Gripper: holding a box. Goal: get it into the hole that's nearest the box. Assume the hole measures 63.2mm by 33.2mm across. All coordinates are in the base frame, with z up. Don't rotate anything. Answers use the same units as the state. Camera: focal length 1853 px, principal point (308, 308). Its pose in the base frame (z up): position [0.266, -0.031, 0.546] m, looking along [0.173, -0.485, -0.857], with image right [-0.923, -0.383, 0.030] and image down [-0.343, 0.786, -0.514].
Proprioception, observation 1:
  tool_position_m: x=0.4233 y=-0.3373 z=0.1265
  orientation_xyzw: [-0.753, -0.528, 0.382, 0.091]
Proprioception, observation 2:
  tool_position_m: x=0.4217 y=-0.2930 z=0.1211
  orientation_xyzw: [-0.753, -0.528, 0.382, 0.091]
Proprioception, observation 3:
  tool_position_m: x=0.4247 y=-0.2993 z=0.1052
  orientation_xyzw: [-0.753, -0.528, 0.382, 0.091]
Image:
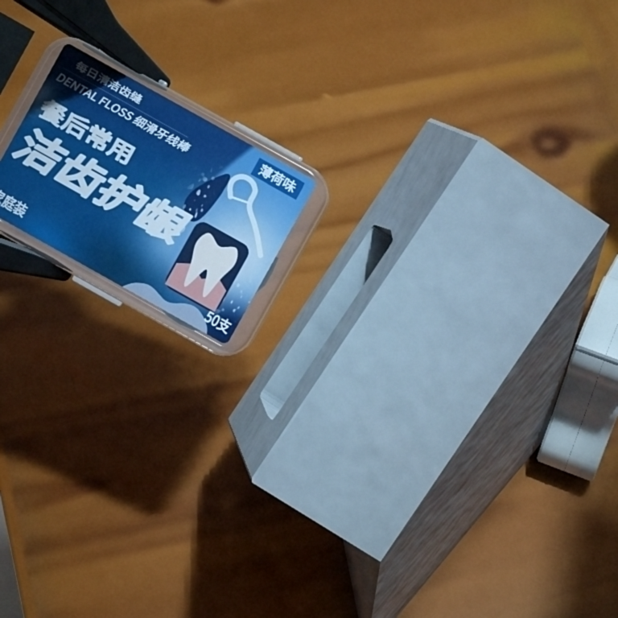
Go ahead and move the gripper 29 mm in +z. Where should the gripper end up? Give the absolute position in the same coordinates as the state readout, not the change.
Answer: x=0.4247 y=-0.2993 z=0.1342
